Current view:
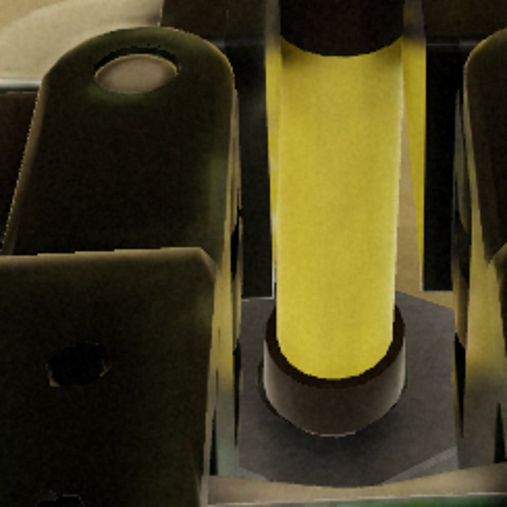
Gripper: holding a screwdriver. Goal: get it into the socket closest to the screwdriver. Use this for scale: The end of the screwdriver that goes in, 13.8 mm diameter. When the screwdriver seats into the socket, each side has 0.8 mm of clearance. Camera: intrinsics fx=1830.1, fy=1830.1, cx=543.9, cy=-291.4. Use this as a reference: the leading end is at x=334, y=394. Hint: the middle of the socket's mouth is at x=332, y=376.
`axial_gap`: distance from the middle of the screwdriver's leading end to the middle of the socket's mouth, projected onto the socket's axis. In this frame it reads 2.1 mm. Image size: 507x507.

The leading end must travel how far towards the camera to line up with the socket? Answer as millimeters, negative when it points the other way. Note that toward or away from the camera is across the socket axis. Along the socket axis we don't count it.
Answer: -5.0

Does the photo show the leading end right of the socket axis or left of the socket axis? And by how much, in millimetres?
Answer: 0.2 mm right

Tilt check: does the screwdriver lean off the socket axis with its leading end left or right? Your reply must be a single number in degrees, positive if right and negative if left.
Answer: 1

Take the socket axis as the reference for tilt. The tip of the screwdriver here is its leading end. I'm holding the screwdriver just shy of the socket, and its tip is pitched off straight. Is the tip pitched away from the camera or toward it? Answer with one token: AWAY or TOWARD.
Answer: AWAY

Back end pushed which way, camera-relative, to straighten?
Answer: Away from the camera.
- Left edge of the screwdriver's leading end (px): x=273, y=395
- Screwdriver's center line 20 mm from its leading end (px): x=337, y=252
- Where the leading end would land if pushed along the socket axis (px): x=333, y=411
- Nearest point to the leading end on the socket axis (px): x=332, y=359
